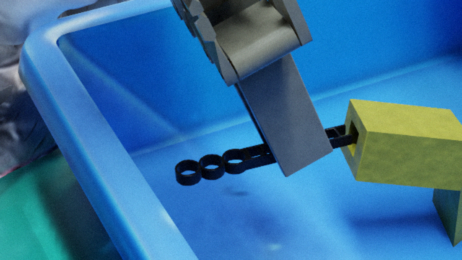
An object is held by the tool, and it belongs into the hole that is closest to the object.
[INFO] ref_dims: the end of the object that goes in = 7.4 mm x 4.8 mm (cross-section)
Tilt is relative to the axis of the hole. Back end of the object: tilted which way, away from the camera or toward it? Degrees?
Toward the camera, 3°

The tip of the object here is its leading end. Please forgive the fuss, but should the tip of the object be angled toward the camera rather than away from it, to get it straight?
Yes

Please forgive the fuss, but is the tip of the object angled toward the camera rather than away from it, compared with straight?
No

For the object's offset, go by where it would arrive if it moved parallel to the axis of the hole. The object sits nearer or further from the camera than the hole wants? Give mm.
Nearer, 3 mm.

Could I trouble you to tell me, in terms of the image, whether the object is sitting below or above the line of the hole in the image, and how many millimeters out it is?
Above, 1 mm

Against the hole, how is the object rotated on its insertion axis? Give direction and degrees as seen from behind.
Clockwise 11°

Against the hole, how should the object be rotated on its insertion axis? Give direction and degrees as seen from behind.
Anticlockwise 11°

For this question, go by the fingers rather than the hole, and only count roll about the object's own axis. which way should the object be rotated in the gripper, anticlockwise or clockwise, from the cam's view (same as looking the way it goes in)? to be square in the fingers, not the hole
anticlockwise

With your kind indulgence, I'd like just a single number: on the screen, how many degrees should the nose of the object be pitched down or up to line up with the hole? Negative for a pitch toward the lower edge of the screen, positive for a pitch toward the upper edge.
-18°
